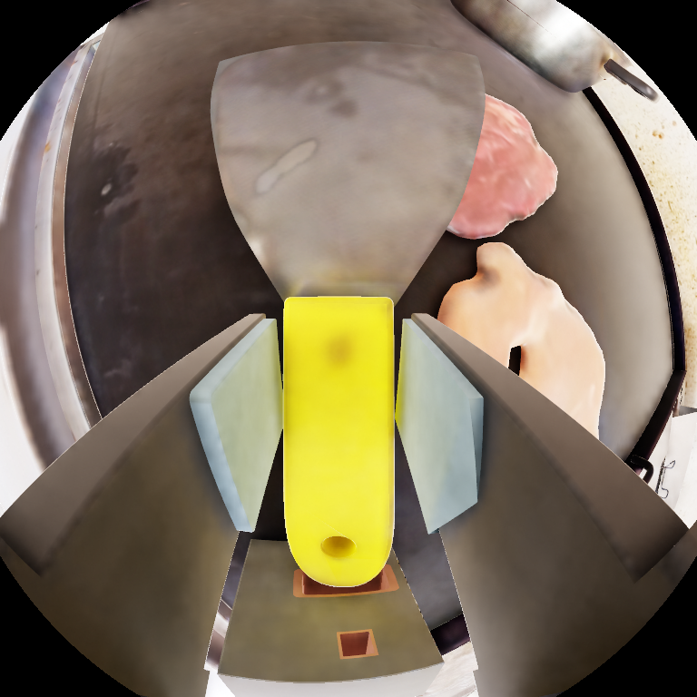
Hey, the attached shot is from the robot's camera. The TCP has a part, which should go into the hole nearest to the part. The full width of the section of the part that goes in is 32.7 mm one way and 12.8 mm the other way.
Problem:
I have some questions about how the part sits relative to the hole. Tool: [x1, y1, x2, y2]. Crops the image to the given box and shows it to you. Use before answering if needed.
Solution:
[120, 267, 550, 697]
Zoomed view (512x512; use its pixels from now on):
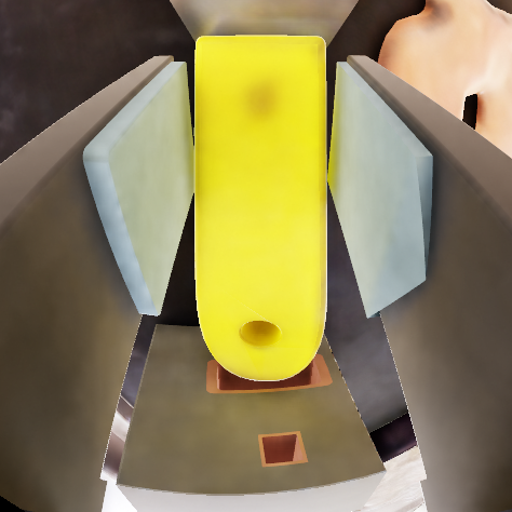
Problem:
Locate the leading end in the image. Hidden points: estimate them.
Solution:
[263, 368]
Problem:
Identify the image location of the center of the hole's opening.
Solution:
[268, 374]
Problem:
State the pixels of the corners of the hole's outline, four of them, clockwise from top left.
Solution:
[217, 362], [313, 356], [322, 383], [216, 390]
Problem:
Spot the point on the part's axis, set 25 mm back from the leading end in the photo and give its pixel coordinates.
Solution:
[262, 319]
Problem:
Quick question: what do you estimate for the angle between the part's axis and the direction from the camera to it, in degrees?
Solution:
36
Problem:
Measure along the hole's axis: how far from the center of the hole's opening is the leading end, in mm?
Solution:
4.4 mm
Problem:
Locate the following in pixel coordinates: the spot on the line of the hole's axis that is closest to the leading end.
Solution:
[268, 366]
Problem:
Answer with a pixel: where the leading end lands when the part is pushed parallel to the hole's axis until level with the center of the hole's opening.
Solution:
[263, 376]
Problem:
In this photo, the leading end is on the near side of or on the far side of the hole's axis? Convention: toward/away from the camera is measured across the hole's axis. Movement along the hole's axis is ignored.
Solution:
Near side
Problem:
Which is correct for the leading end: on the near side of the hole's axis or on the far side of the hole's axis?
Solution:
Near side
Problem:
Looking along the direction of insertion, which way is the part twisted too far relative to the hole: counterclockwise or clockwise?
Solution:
clockwise
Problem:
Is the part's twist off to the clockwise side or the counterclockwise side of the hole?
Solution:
clockwise
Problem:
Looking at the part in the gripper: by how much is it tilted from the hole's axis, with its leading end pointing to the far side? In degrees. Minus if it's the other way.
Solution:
+7
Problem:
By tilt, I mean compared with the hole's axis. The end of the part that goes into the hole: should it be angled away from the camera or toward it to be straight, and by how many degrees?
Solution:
Toward the camera, 7°
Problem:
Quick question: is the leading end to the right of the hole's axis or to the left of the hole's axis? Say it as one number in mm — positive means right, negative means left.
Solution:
-1.6
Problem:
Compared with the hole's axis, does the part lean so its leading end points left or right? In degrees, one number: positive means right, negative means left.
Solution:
+1
